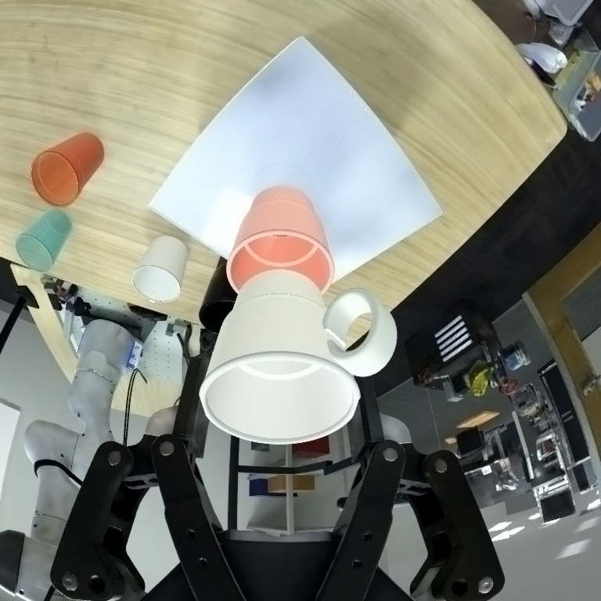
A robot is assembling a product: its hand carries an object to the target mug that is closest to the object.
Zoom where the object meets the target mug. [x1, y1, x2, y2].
[130, 110, 470, 450]
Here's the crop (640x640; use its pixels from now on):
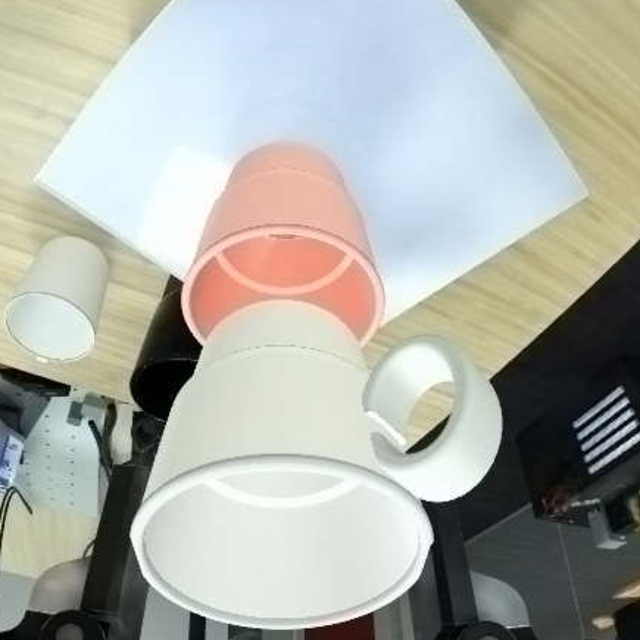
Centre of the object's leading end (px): (281, 366)
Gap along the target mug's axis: 18.1 mm
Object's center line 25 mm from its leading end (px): (281, 426)
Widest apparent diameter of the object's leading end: 161 px
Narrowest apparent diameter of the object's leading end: 128 px
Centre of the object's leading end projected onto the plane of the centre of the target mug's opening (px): (282, 321)
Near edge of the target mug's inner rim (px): (284, 234)
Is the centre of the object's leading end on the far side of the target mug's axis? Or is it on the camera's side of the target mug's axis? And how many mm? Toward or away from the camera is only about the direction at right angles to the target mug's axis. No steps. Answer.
4.7 mm to the far side
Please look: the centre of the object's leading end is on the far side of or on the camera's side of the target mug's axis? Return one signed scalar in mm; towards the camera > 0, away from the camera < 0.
-4.7
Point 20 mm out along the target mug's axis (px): (282, 361)
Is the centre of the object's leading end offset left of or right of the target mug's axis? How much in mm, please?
0.1 mm left
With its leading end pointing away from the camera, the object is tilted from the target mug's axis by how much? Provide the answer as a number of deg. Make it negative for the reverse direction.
12
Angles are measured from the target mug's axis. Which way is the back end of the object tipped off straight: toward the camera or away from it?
The back end is tipped toward the camera.
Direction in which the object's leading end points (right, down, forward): [-0.05, -0.60, 0.80]
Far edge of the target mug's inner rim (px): (282, 371)
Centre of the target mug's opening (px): (283, 311)
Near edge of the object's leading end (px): (283, 296)
